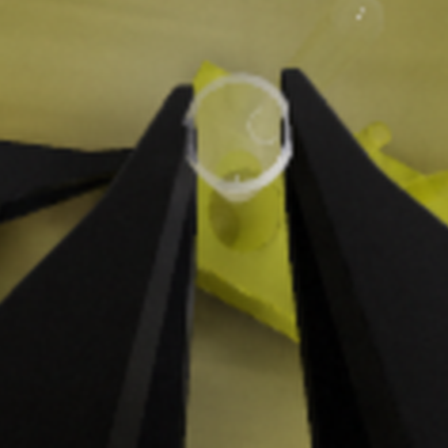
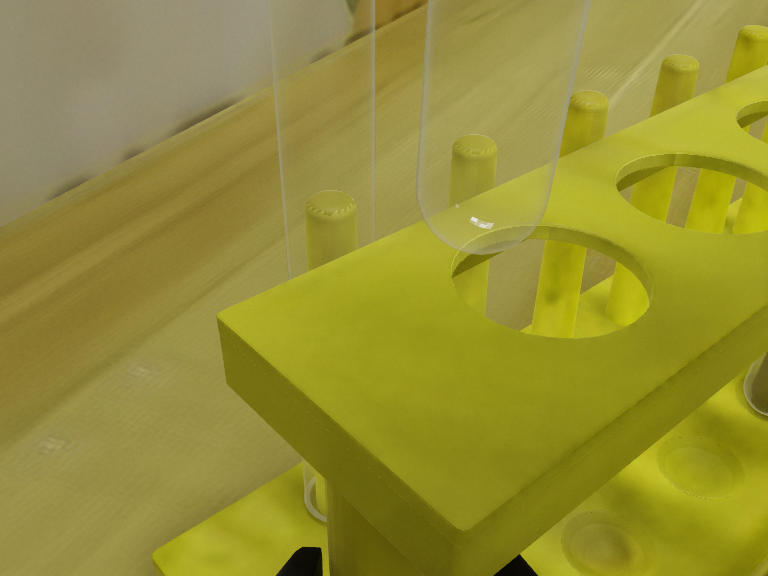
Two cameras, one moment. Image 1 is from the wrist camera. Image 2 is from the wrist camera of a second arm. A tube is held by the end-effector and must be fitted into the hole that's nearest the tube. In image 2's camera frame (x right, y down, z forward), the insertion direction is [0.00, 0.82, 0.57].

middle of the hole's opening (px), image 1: (245, 208)
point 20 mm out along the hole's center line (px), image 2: (572, 113)
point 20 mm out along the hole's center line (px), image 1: (256, 201)
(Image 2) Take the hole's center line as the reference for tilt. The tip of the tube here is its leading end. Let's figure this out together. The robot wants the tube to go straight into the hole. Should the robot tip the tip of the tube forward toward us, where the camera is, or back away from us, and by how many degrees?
Forward toward us, 9 degrees.
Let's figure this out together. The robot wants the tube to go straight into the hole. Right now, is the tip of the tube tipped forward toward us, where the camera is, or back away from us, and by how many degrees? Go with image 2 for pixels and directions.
Back away from us, 9 degrees.
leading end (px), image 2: (475, 238)
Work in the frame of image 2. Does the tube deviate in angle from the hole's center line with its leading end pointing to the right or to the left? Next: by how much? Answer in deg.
left, 3 degrees
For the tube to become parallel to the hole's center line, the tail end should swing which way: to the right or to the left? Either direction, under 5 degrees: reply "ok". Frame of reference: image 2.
ok
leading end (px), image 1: (238, 176)
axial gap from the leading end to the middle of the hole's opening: 0.0046 m
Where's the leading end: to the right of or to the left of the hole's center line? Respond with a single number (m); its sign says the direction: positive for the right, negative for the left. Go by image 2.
-0.0089
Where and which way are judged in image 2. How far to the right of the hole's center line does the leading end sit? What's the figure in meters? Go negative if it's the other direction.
-0.0089
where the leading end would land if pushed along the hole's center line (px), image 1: (236, 178)
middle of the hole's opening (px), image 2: (550, 275)
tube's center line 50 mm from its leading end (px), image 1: (239, 167)
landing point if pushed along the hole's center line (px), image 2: (472, 272)
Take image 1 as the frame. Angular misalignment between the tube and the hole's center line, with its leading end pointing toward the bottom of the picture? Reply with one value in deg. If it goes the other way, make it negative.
-5
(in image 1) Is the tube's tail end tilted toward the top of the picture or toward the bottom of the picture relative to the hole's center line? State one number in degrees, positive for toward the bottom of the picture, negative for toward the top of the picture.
5
